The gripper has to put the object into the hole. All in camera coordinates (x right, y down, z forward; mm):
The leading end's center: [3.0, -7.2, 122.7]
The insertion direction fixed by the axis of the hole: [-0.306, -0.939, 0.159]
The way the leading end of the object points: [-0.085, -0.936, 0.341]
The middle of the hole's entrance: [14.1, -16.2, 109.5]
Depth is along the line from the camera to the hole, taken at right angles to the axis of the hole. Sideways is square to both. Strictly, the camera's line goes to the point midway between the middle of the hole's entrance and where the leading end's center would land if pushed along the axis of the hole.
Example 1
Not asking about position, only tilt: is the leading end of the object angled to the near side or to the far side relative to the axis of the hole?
Far side

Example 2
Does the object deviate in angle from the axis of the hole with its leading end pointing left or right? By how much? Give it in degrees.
11 degrees right

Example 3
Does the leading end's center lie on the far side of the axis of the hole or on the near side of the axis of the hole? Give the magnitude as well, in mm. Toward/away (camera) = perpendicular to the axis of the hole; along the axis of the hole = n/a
12 mm to the far side

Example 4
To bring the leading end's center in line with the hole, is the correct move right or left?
Right
